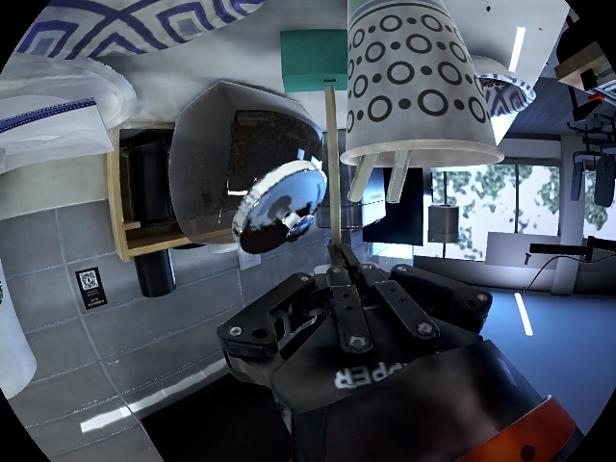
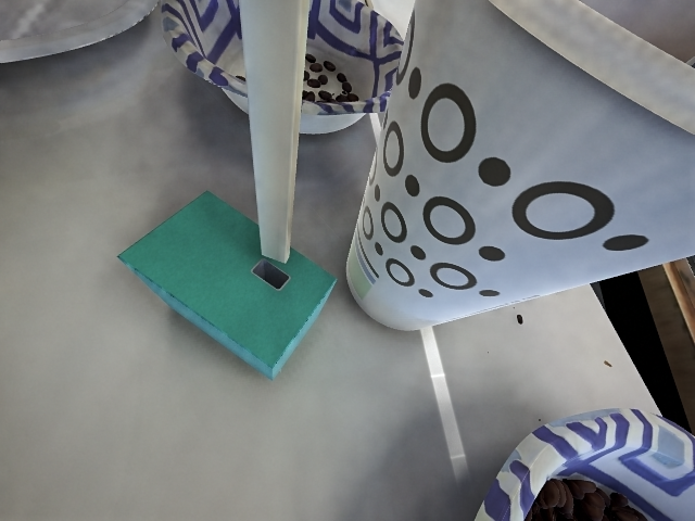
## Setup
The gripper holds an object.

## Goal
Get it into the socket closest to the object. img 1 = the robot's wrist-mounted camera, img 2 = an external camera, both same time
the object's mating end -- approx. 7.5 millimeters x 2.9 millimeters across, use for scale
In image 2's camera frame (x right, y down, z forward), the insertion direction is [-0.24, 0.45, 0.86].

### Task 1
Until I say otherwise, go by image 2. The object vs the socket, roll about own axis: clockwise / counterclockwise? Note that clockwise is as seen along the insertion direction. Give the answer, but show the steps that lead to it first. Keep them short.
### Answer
Across its leading end, its midline runs from (263, 250) to (287, 259)
Matched to the socket, that would run from (265, 248) to (285, 262)
So it's rolled about 15° counterclockwise
Final answer: Counterclockwise
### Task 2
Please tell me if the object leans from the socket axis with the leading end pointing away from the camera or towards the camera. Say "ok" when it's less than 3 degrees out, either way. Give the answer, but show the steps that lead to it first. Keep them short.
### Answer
Leading end at (275, 255)
50 mm back along its center line: (277, 60)
If it were straight, that would be at (279, 67)
The difference has a component of 7.4 px away from the camera
At about 4.54 px/mm, that's 7.4 / 4.54 = 1.6 mm
Its back end leans asin(1.6 / 50) = 2° that way, so its leading end points towards the camera
Final answer: ok
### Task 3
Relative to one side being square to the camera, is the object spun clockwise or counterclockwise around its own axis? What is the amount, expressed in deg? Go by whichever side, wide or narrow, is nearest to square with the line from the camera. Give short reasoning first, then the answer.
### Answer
Across its leading end, its midline runs from (263, 250) to (287, 259)
Square to the camera, that would run from (261, 255) to (288, 255)
So it's rolled about 23° clockwise
Final answer: 23 degrees clockwise
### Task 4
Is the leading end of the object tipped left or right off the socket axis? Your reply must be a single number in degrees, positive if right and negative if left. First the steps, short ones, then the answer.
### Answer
Leading end at (275, 255)
50 mm back along its center line: (277, 60)
If it were straight, that would be at (279, 67)
The difference has a component of 2.2 px left
At about 8.31 px/mm, that's 2.2 / 8.31 = 0.3 mm
Its back end leans asin(0.3 / 50) = 0° that way
Final answer: 0
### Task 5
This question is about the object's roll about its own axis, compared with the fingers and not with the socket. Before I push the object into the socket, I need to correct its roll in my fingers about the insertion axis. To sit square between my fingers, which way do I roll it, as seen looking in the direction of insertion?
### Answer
Clockwise
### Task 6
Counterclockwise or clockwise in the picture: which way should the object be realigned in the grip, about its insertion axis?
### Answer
clockwise
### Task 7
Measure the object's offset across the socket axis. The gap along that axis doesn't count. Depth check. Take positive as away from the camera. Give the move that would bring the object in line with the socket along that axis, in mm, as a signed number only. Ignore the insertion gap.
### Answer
-2.8
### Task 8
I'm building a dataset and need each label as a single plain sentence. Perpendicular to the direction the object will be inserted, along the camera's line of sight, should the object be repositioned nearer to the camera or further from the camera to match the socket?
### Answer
It should be repositioned nearer to the camera.
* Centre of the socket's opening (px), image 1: (329, 80)
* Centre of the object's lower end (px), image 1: (329, 86)
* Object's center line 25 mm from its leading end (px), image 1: (331, 116)
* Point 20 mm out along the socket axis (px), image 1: (331, 103)
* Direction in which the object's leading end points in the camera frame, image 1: [-0.04, -0.99, -0.15]
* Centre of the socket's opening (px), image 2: (270, 274)
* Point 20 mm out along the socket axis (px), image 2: (270, 239)
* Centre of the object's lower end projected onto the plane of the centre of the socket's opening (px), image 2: (275, 265)
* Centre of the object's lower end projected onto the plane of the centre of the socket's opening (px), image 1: (328, 79)
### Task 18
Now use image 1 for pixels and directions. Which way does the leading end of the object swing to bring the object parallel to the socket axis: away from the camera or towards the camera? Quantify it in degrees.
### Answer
1 degree towards
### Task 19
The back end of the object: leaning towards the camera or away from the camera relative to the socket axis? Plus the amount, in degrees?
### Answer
1 degree towards
